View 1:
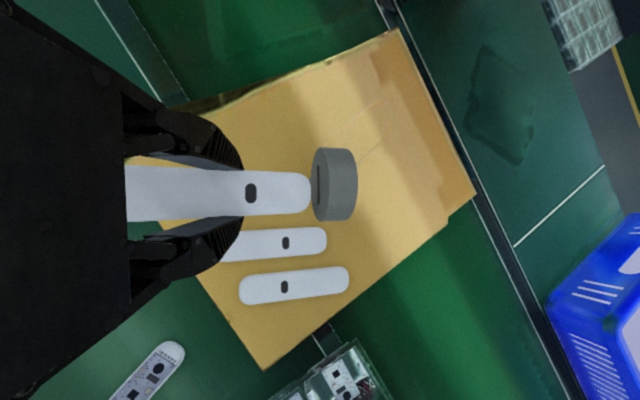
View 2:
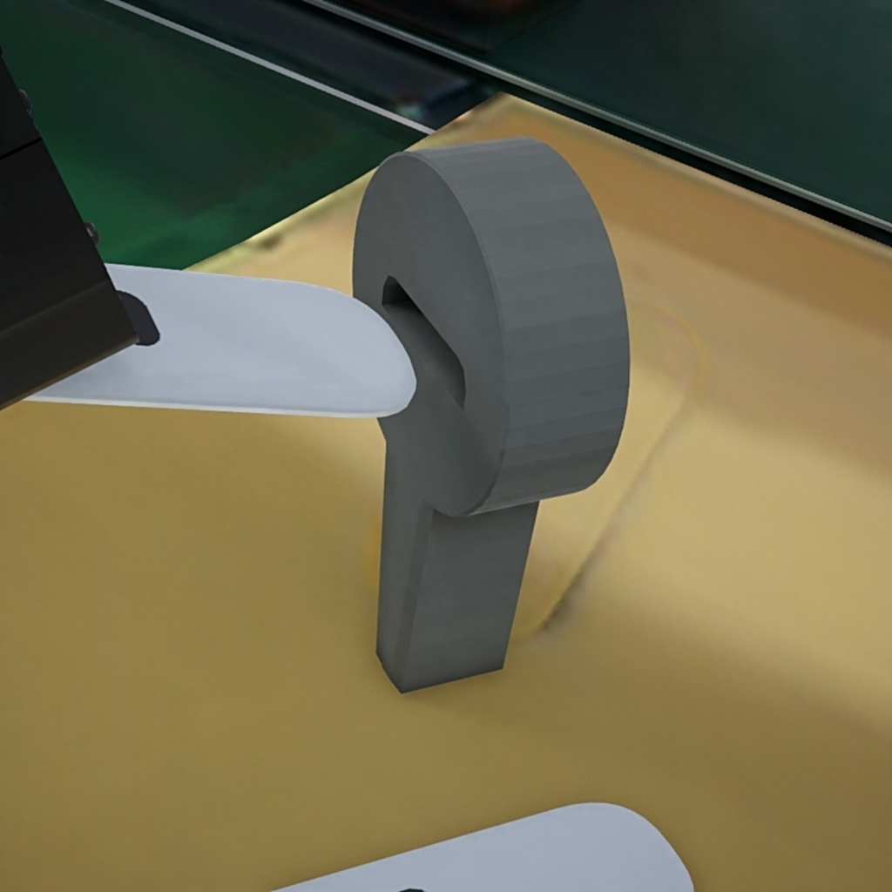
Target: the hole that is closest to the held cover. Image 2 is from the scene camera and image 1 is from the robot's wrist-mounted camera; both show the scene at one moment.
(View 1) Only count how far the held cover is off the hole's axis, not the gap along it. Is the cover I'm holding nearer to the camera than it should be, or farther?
It's nearer than it should be.

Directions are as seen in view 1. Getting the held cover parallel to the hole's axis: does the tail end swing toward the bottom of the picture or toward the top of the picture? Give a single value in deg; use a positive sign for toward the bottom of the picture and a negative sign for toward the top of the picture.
0

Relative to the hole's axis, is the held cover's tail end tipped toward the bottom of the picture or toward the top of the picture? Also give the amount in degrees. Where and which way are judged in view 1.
0 degrees

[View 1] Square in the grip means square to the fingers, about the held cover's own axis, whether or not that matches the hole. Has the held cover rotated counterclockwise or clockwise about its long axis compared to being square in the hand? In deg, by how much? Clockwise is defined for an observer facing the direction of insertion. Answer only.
Clockwise, 1 degree

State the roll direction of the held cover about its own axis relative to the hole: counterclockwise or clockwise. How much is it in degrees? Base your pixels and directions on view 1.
Clockwise, 6 degrees

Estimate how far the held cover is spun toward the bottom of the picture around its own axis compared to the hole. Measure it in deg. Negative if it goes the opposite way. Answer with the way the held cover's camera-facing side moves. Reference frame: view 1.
+6

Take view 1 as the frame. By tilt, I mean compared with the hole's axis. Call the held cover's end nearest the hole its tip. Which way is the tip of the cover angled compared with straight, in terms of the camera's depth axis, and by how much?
Away from the camera, 15°

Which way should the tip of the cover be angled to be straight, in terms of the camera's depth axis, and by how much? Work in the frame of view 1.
Toward the camera, 15°

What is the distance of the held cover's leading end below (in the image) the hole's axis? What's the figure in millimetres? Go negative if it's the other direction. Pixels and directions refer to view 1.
+8.2

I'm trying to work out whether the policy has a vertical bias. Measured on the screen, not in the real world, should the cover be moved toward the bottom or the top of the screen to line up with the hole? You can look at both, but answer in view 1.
Top
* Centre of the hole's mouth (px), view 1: (318,184)
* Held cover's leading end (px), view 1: (310,192)
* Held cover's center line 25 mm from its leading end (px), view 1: (287,193)
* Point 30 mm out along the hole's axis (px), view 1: (288,184)
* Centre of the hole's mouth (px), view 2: (423,336)
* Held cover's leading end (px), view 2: (402,351)
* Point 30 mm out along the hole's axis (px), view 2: (284,359)
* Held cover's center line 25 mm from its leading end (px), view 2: (290,342)
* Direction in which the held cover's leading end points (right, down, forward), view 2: [0.84, 0.04, 0.54]
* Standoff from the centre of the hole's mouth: 8.8 mm
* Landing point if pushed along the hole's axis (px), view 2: (442,344)
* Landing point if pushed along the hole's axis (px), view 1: (319,192)
